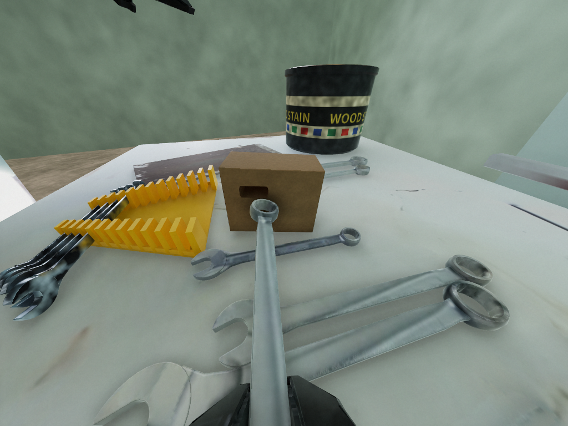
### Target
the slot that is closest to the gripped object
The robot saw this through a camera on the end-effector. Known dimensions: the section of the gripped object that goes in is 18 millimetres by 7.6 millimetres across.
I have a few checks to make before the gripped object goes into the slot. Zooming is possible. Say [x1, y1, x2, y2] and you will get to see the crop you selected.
[190, 160, 320, 290]
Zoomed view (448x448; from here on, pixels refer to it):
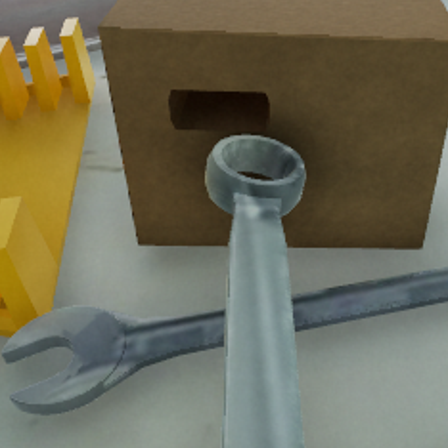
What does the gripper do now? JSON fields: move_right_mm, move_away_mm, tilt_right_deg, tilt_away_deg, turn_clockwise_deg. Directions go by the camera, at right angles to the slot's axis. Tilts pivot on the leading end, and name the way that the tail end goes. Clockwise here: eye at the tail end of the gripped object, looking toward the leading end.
{"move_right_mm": -7.9, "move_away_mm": -5.5, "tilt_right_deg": -4, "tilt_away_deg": 2, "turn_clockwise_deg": -11}
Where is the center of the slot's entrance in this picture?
(219, 111)
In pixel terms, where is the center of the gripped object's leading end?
(255, 150)
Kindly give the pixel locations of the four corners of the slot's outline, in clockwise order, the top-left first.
(166, 89), (269, 92), (269, 132), (171, 129)
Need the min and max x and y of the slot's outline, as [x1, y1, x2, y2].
[166, 89, 269, 132]
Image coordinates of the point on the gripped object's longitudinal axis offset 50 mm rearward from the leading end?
(259, 357)
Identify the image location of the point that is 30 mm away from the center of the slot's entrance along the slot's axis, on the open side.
(198, 208)
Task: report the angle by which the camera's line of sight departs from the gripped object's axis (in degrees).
31 degrees
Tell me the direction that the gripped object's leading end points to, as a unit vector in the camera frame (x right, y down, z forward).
[-0.11, -0.57, 0.82]
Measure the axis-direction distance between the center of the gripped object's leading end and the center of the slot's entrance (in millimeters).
3.0 mm
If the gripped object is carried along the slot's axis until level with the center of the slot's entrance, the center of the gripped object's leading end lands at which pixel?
(256, 142)
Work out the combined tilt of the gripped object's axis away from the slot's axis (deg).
4 degrees
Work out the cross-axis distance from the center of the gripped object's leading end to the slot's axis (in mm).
9.7 mm
